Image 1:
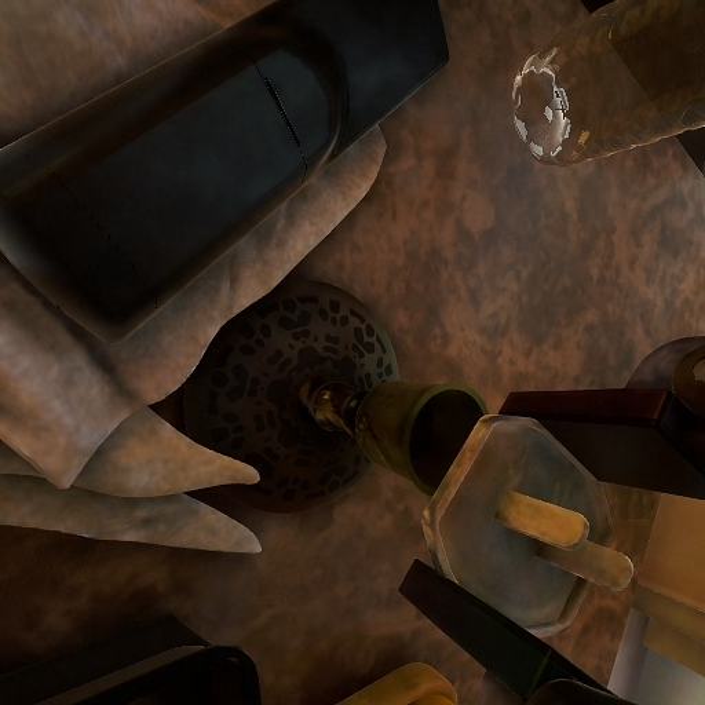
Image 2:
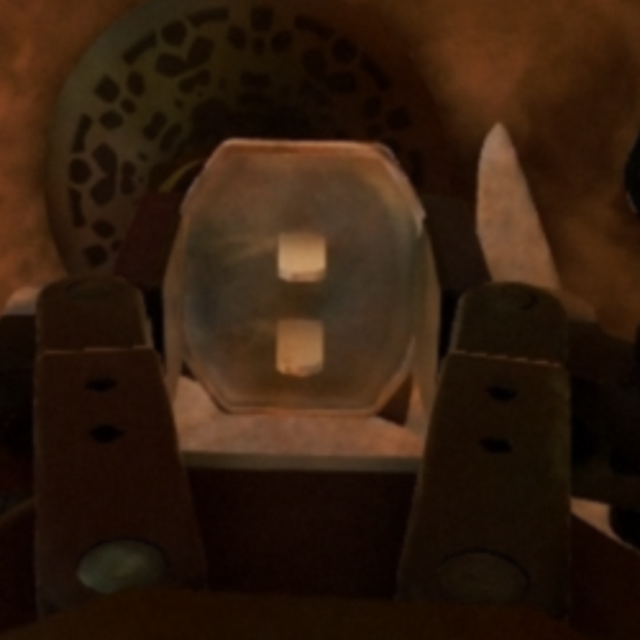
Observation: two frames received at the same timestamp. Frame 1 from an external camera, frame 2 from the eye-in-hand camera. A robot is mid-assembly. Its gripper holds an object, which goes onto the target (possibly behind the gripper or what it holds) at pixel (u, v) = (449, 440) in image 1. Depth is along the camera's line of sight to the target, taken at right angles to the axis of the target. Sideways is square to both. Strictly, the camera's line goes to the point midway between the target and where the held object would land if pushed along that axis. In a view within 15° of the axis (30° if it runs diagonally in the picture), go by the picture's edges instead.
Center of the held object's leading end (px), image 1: (518, 522)
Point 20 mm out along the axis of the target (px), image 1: (512, 458)
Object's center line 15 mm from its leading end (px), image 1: (585, 548)
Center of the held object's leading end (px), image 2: (301, 278)
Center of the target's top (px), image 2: (223, 234)
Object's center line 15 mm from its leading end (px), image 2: (300, 313)
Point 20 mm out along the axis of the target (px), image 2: (215, 252)
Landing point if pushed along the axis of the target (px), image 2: (302, 248)
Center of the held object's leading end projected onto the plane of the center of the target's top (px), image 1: (418, 479)

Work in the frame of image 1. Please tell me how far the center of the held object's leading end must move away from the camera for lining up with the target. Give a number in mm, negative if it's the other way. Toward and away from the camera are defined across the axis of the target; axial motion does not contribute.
5.9

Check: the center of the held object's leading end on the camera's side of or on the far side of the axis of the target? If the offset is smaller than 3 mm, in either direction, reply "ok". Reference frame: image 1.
Camera's side

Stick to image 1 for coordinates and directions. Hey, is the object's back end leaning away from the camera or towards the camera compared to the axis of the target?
Towards

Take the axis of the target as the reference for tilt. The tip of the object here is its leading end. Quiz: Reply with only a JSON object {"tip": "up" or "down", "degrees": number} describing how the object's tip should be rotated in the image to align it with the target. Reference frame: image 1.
{"tip": "up", "degrees": 2}

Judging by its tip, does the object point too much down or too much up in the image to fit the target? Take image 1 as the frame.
down
